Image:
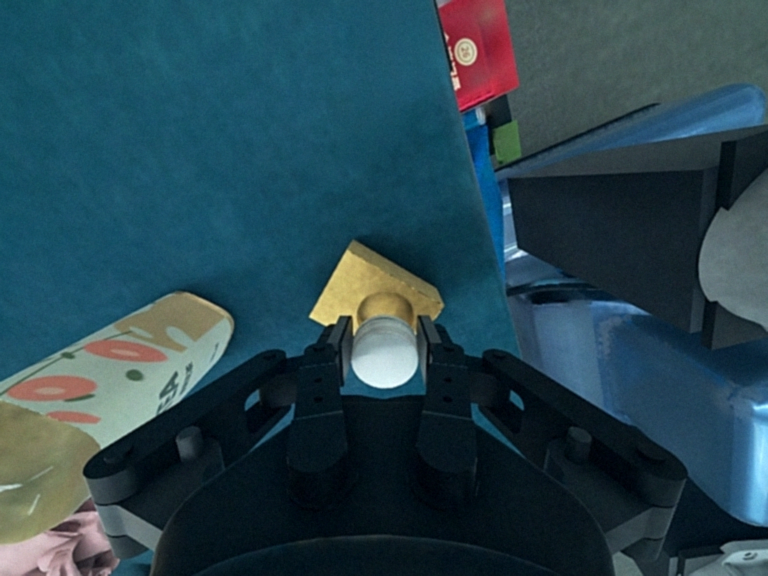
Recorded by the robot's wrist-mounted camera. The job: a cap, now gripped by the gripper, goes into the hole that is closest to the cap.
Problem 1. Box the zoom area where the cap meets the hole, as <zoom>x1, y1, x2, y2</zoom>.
<zoom>300, 250, 440, 390</zoom>
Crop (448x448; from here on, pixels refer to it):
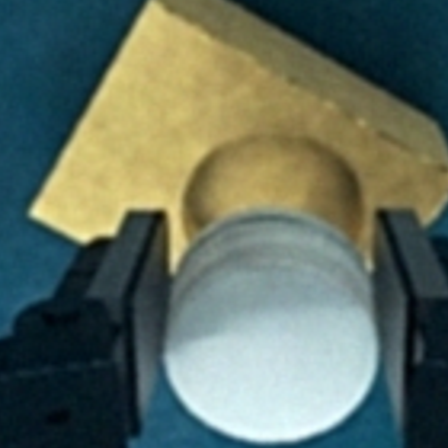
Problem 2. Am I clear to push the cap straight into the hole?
Yes. It's lined up and straight, so push it straight in.
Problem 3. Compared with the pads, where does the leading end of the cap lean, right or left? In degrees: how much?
0.1° left
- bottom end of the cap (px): (271, 297)
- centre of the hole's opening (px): (272, 213)
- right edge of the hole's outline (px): (364, 214)
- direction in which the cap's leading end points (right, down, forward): [0.00, -0.36, 0.93]
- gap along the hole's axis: 35 mm
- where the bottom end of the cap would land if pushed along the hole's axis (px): (272, 211)
